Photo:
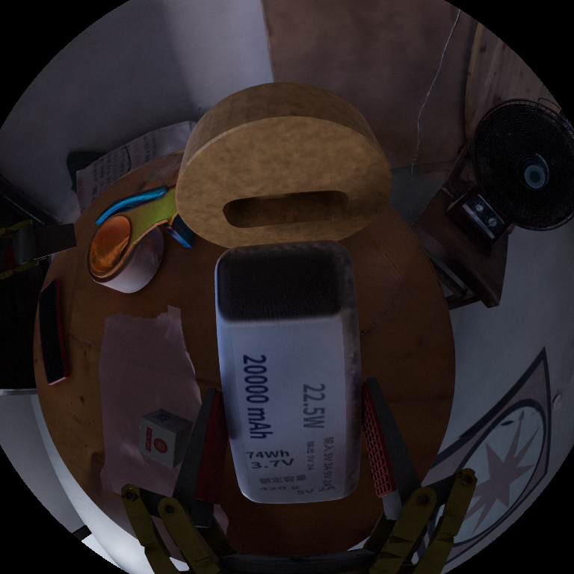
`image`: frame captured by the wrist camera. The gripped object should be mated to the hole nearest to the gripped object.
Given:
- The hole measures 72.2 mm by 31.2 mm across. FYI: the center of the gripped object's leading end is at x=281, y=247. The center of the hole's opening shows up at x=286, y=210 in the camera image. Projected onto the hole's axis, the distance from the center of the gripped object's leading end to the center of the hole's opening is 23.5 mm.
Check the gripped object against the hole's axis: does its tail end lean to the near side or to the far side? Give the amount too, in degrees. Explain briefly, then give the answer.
If it were straight, the gripped object would be seen about 65° from end-on
It's seen about 72° from end-on
Its tail end leans 72 - 65 = 7° to the far side, so its leading end points to the near side
Final answer: 7° to the far side
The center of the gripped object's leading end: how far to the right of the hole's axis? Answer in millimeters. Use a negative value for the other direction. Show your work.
Leading end at x=281, y=247, hole at x=286, y=210
Gap along the axis ≈ 23.5 mm
Pushed straight in, it lands at x=278, y=211
Its miss has a component of 7.5 px left
Scale that way ≈ 1.72 px/mm
Offset = 7.5 / 1.72 = 4.4 mm
Final answer: -4.4
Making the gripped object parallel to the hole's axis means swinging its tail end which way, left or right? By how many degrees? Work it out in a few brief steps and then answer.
Leading end at x=281, y=247
50 mm back along its center line: x=288, y=341
If it were straight, that would be at x=290, y=342
The difference has a component of 2.3 px left
At about 2.01 px/mm, that's 2.3 / 2.01 = 1.1 mm
Its tail end leans asin(1.1 / 50) = 1° that way, so its leading end points right
Final answer: 1° right
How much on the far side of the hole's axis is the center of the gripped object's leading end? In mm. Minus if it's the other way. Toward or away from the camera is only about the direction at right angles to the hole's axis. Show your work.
Leading end at x=281, y=247, hole at x=286, y=210
Gap along the axis ≈ 23.5 mm
Pushed straight in, it lands at x=278, y=211
Its miss has a component of 0.5 px to the far side
Scale that way ≈ 0.95 px/mm
Offset = 0.5 / 0.95 = 0.5 mm
Final answer: +0.5
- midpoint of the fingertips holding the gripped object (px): x=292, y=390
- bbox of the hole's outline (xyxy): [223, 190, 348, 228]
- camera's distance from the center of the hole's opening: 13.3 cm
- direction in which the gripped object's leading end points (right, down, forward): [-0.07, -0.99, 0.14]
